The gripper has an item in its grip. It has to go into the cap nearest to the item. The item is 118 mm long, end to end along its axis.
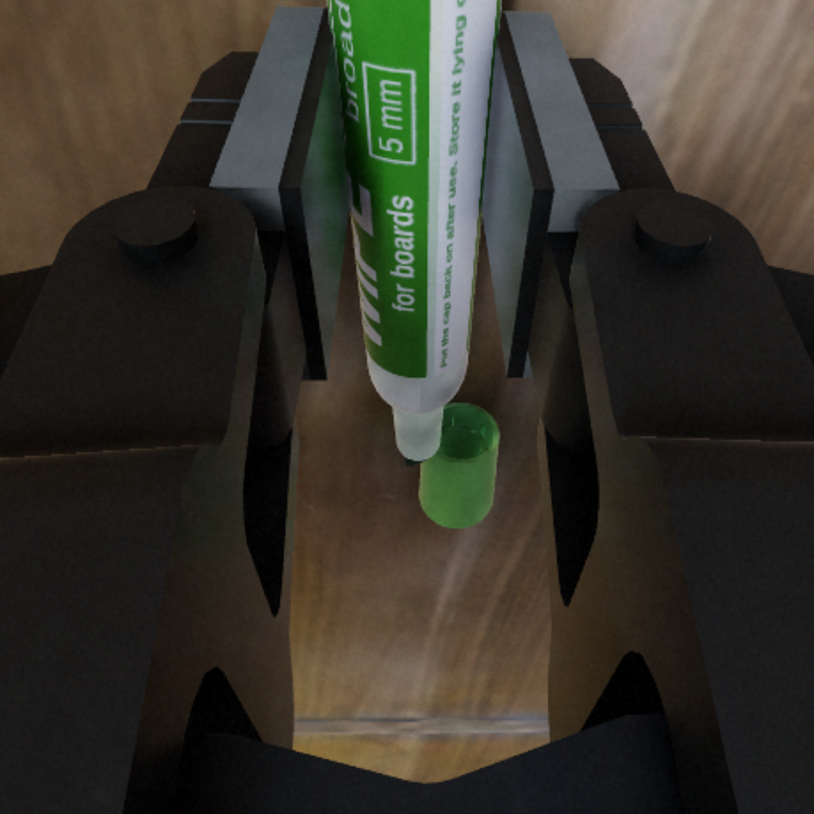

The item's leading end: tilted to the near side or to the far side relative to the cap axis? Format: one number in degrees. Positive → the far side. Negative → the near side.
3
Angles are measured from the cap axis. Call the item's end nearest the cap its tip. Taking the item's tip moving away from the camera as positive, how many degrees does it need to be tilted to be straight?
-3°
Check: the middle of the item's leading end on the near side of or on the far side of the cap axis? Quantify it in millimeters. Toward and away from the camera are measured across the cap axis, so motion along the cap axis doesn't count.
near side, 9.5 mm
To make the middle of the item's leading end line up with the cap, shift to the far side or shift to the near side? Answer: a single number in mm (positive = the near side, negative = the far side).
-9.5
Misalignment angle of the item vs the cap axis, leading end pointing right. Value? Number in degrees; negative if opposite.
0
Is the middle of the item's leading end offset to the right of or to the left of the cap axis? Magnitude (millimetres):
left, 9.1 mm
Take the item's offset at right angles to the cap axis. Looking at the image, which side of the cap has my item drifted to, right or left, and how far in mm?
Left, 9.1 mm
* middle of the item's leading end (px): (413, 463)
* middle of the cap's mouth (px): (461, 431)
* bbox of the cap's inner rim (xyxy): [428, 406, 494, 459]
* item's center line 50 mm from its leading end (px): (410, 272)
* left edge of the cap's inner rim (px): (428, 430)
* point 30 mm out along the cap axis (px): (469, 327)
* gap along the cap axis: 2.0 mm
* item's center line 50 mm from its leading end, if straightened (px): (414, 261)
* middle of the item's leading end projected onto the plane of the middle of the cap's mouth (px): (413, 469)
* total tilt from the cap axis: 3°
